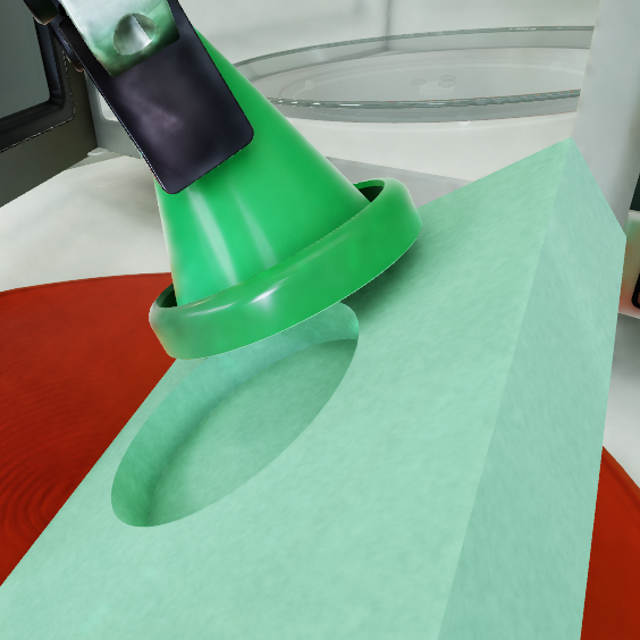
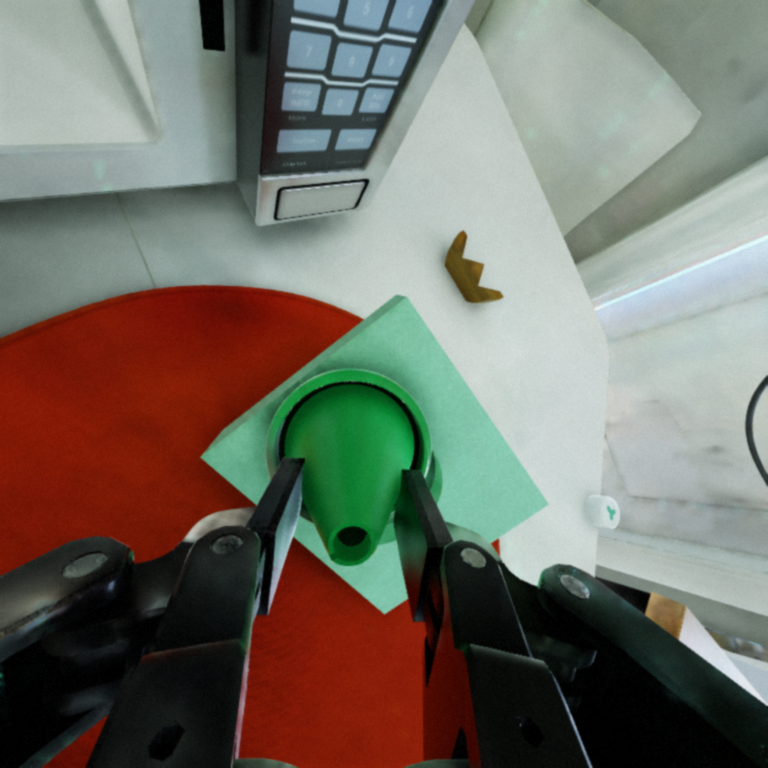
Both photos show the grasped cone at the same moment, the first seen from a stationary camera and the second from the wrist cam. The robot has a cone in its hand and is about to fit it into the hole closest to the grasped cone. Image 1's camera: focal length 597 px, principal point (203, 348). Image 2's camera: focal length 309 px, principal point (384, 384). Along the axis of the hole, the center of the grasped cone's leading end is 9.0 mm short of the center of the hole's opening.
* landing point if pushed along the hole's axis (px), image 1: (306, 310)
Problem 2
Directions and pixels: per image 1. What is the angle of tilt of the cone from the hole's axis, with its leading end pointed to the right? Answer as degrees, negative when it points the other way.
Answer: -10
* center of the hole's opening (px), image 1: (226, 402)
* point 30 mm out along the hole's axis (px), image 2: (380, 534)
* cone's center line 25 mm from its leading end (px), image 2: (351, 467)
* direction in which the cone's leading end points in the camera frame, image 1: [0.48, 0.84, 0.26]
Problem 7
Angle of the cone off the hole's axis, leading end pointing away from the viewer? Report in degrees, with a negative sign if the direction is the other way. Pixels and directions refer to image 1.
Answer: -2
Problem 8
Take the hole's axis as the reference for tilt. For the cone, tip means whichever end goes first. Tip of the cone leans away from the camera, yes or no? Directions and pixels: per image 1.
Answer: No
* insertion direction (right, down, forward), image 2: [-0.12, -0.31, 0.94]
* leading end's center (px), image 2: (350, 445)
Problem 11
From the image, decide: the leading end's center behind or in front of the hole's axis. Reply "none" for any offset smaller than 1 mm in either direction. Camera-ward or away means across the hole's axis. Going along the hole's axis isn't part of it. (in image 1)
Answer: behind
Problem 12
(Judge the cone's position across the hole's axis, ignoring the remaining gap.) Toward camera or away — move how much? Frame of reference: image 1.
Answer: 14.1 mm toward the camera.
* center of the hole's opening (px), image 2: (373, 489)
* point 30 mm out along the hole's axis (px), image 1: (144, 308)
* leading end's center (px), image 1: (286, 284)
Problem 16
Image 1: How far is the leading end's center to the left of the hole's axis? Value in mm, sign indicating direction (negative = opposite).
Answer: -29.8
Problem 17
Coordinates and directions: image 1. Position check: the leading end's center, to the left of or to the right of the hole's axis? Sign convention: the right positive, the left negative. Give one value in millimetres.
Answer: 29.8
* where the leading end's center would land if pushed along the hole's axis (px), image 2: (350, 436)
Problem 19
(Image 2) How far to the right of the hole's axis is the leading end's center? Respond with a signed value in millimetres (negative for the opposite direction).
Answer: -8.7
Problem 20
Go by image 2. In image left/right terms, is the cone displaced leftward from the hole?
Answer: Yes
